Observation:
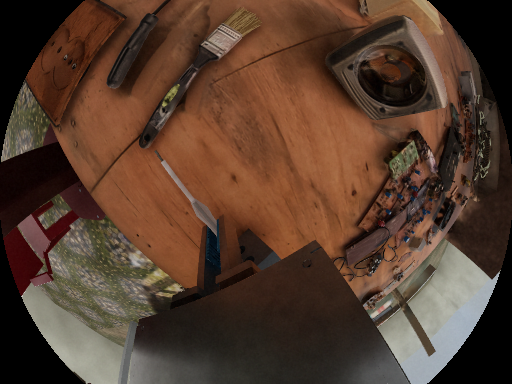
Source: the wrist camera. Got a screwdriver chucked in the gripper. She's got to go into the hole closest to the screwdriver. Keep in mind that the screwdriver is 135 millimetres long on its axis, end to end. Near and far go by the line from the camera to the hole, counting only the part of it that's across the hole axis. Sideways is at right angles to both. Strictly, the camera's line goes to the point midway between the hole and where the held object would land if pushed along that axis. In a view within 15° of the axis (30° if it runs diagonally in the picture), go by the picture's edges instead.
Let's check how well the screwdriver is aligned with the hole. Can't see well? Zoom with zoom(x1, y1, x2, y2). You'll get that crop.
zoom(200, 210, 300, 310)
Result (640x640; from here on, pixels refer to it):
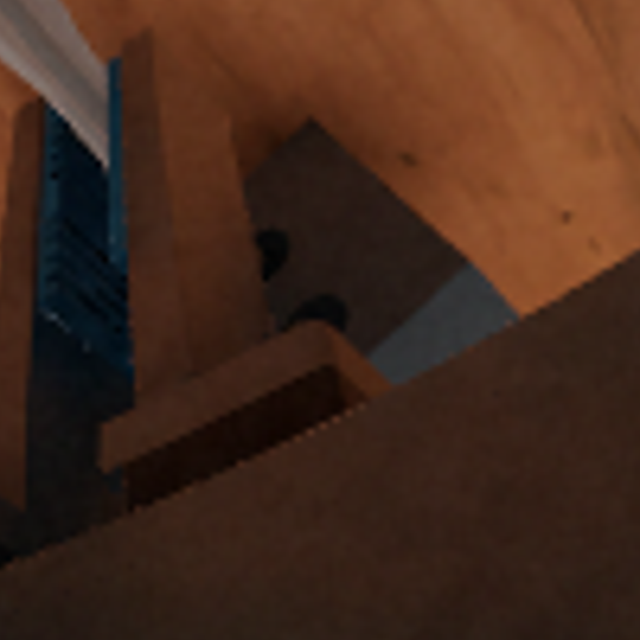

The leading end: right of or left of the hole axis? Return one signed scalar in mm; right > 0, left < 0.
-3.4

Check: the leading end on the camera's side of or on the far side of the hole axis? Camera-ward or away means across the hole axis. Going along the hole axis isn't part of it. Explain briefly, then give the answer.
Leading end at (244, 269), hole at (260, 257)
Gap along the axis ≈ 2.7 mm
Pushed straight in, it lands at (254, 278)
Its miss has a component of 9.9 px towards the camera
Scale that way ≈ 3.33 px/mm
Offset = 9.9 / 3.33 = 3.0 mm
Answer: camera's side

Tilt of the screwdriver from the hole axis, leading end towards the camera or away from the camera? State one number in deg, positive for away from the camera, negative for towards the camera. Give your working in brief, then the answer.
If it were straight, the screwdriver would be seen about 54° from end-on
It's seen about 55° from end-on
Its tail end leans 55 - 54 = 1° away from the camera, so its leading end points towards the camera
Answer: -1

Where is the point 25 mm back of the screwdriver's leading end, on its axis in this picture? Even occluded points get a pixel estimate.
(159, 177)

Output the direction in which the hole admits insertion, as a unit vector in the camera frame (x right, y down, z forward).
[0.53, 0.74, 0.42]
